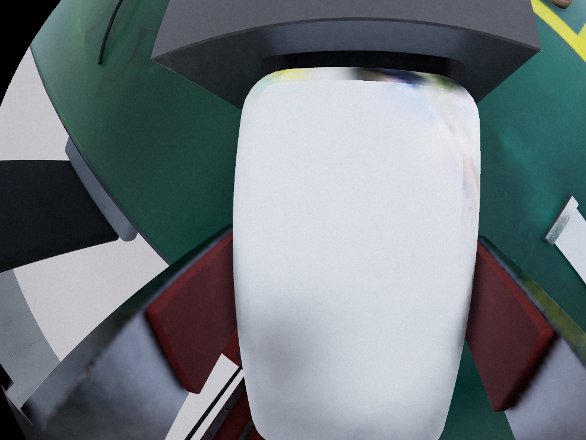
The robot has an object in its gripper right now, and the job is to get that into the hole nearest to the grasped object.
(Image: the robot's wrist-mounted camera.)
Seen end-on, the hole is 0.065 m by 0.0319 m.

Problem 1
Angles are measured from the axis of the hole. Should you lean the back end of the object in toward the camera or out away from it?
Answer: away
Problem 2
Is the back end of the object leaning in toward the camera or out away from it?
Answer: toward
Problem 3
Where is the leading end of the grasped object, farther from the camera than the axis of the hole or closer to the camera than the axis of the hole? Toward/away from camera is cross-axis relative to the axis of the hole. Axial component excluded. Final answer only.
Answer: closer
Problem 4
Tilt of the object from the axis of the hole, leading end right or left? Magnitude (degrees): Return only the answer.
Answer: 0°
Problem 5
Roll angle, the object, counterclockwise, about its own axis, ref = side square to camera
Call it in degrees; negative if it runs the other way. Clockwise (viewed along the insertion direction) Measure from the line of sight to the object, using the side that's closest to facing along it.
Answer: 2
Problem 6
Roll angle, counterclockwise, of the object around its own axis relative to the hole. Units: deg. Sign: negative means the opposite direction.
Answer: -2
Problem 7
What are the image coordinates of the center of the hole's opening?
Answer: (362, 73)
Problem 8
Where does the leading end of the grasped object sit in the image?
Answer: (362, 84)
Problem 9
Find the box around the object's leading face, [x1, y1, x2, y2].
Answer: [266, 67, 459, 107]
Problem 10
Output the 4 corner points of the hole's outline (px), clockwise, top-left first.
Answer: (251, 58), (473, 62), (446, 97), (283, 93)
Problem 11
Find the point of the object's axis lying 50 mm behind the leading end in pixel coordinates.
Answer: (353, 252)
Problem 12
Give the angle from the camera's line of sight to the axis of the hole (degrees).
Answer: 64°
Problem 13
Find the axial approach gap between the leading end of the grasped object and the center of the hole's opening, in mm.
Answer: 7.9 mm
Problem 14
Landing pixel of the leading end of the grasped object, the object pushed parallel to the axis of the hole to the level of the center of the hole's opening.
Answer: (363, 62)
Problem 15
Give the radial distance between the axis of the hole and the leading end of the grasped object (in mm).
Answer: 8.4 mm
